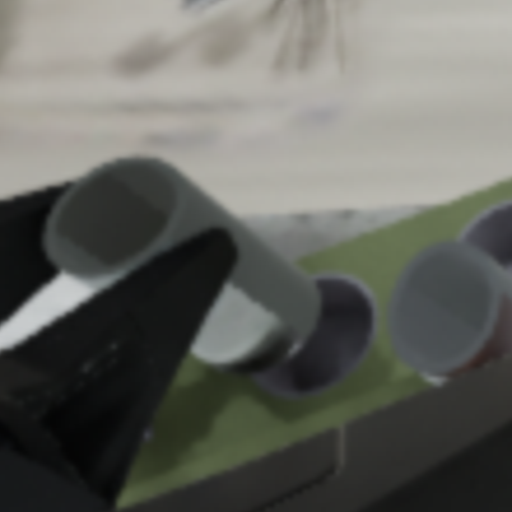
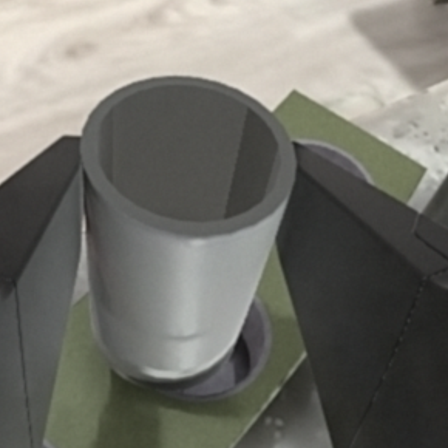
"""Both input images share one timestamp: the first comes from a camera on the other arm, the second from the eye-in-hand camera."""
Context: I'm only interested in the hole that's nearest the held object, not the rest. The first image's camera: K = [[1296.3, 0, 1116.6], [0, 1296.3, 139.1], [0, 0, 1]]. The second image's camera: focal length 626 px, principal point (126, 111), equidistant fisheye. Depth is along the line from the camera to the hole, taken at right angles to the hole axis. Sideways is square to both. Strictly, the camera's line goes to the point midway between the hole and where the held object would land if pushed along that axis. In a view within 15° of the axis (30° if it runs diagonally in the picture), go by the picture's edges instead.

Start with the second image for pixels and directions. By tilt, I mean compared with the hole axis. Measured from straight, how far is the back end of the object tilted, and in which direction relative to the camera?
2°, away from the camera
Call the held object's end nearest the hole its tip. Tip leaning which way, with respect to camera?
Toward the camera.
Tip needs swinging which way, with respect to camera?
Away from the camera.
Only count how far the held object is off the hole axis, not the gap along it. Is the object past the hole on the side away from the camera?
No
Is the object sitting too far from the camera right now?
No
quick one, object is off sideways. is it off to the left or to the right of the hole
to the left
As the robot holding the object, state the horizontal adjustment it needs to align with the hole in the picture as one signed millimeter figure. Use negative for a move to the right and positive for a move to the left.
-7.7 mm
